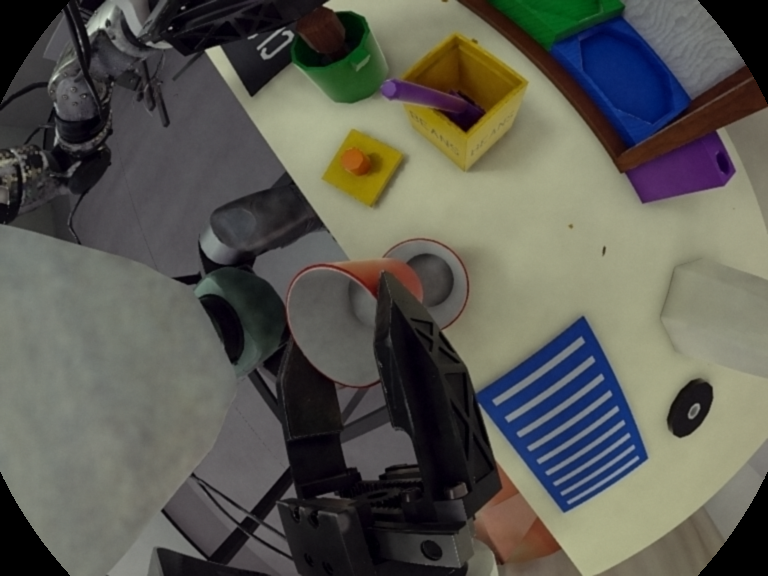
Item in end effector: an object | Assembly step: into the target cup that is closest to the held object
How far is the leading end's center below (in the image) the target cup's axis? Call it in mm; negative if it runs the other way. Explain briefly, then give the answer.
Leading end at (391, 290), target cup at (420, 287)
Gap along the axis ≈ 9.6 mm
Pushed straight in, it lands at (395, 288)
Its miss has a component of 1.2 px toward the bottom of the picture
Scale that way ≈ 1.8 px/mm
Offset = 1.2 / 1.8 = 0.7 mm
=> 0.7
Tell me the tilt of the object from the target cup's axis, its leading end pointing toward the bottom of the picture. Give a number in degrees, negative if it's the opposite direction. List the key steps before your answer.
Leading end at (391, 290)
50 mm back along its center line: (334, 331)
If it were straight, that would be at (361, 309)
The difference has a component of 25.8 px toward the bottom of the picture
At about 2.58 px/mm, that's 25.8 / 2.58 = 10.0 mm
Its back end leans asin(10.0 / 50) = 12° that way, so its leading end points toward the top of the picture
=> -12
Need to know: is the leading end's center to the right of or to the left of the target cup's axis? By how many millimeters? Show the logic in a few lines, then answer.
Leading end at (391, 290), target cup at (420, 287)
Gap along the axis ≈ 9.6 mm
Pushed straight in, it lands at (395, 288)
Its miss has a component of 24.7 px left
Scale that way ≈ 1.79 px/mm
Offset = 24.7 / 1.79 = 13.8 mm
=> 13.8 mm left
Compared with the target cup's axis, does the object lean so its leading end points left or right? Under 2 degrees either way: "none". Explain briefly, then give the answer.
Leading end at (391, 290)
50 mm back along its center line: (334, 331)
If it were straight, that would be at (361, 309)
The difference has a component of 30.8 px left
At about 2.48 px/mm, that's 30.8 / 2.48 = 12.4 mm
Its back end leans asin(12.4 / 50) = 14° that way, so its leading end points right
=> Right
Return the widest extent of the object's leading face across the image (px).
67
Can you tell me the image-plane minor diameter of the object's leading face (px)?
56
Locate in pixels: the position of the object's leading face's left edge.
(362, 286)
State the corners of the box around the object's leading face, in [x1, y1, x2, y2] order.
[362, 257, 423, 321]
